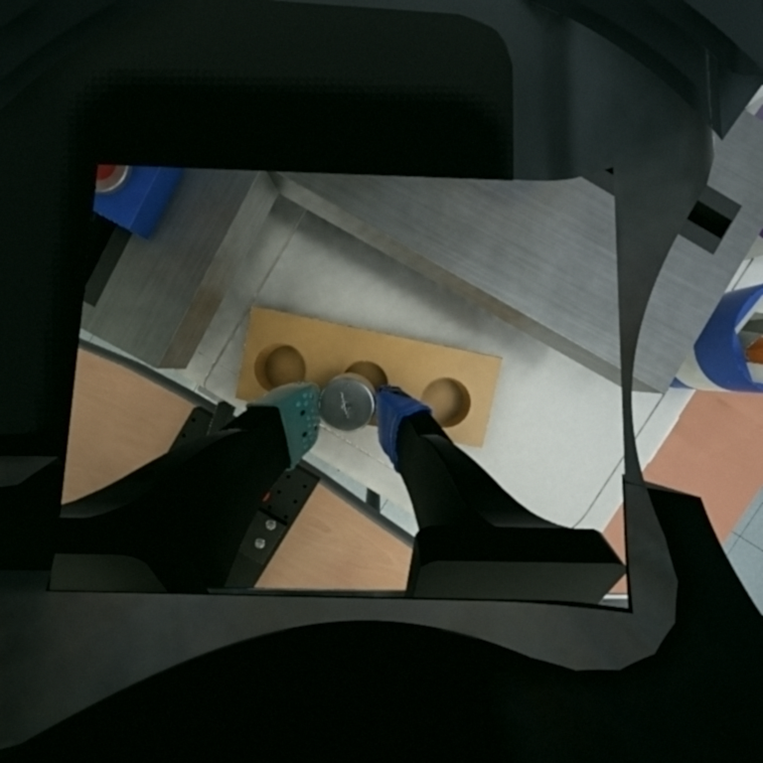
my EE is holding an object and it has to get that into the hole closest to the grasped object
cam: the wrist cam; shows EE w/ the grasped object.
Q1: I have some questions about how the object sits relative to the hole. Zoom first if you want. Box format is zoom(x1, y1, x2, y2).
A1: zoom(270, 350, 410, 490)
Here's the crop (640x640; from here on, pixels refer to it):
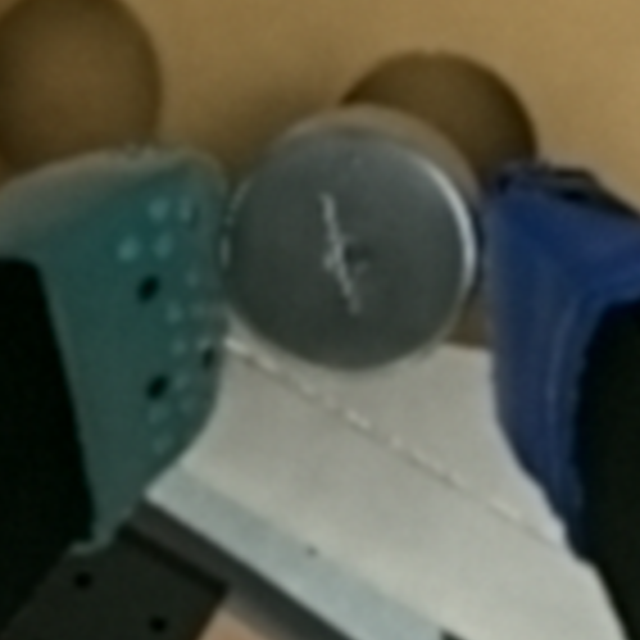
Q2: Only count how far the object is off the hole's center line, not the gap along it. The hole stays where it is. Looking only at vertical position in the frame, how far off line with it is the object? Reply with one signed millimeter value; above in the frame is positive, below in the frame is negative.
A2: -5.5 mm
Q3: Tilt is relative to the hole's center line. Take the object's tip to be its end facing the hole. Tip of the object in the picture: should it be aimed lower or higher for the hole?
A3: lower
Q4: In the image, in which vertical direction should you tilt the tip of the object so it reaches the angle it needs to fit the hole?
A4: Down
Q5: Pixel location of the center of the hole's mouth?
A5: [425, 165]
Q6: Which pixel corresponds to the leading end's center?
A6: [365, 221]
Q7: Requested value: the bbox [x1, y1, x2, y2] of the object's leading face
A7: [247, 105, 482, 334]
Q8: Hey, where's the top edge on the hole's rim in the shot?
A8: [424, 47]
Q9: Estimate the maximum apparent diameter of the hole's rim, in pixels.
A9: 235
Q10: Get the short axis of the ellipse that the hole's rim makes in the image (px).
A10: 232
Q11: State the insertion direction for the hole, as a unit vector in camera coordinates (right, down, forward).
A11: [-0.01, -0.04, 1.00]
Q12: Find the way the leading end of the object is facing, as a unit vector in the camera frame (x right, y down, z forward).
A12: [-0.01, -0.15, 0.99]
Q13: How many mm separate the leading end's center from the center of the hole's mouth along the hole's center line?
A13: Hard to tell when looking along the axis: roughly 4 to 19 mm. A side view would settle it.
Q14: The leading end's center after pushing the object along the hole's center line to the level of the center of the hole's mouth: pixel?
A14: [371, 215]
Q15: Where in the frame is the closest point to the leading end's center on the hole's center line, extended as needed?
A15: [421, 168]
